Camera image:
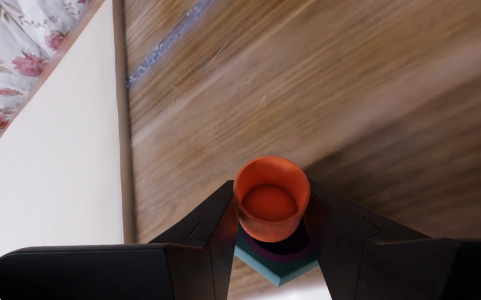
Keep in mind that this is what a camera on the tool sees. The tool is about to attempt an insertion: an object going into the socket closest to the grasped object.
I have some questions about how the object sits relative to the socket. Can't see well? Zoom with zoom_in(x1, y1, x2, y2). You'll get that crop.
zoom_in(160, 120, 340, 300)
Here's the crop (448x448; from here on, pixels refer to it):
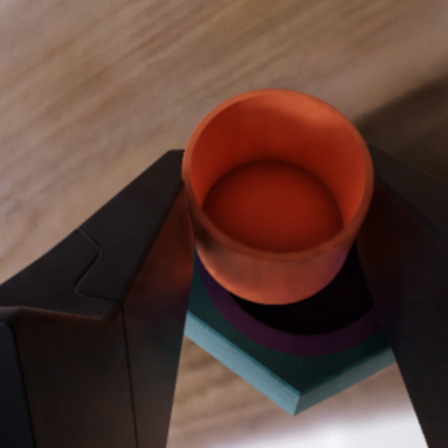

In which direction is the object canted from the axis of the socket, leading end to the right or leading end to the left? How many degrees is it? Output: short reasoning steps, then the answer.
Leading end at (270, 227)
20 mm back along its center line: (275, 181)
If it were straight, that would be at (273, 177)
The difference has a component of 2.7 px to the right
At about 6.4 px/mm, that's 2.7 / 6.4 = 0.4 mm
Its back end leans asin(0.4 / 20) = 1° that way, so its leading end points to the left
=> left, 1°

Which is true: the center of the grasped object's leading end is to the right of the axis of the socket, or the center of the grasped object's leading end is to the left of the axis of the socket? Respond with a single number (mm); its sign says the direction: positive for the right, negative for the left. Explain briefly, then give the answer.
Leading end at (270, 227), socket at (300, 243)
Gap along the axis ≈ 1.6 mm
Pushed straight in, it lands at (270, 230)
Its miss has a component of 32.0 px to the left
Scale that way ≈ 5.5 px/mm
Offset = 32.0 / 5.5 = 5.8 mm
=> -5.8

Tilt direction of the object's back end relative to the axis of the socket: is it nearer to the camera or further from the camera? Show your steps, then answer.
Leading end at (270, 227)
20 mm back along its center line: (275, 181)
If it were straight, that would be at (273, 177)
The difference has a component of 3.6 px nearer to the camera
At about 5.71 px/mm, that's 3.6 / 5.71 = 0.6 mm
Its back end leans asin(0.6 / 20) = 2° that way, so its leading end points further from the camera
=> nearer

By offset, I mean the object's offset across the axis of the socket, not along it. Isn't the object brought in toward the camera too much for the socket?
No

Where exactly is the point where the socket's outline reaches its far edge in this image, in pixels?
(308, 166)

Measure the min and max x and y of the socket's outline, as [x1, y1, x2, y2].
[213, 165, 390, 335]

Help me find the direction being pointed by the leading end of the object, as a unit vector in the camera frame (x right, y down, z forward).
[0.05, 0.56, 0.82]

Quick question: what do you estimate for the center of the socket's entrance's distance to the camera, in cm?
11.9 cm
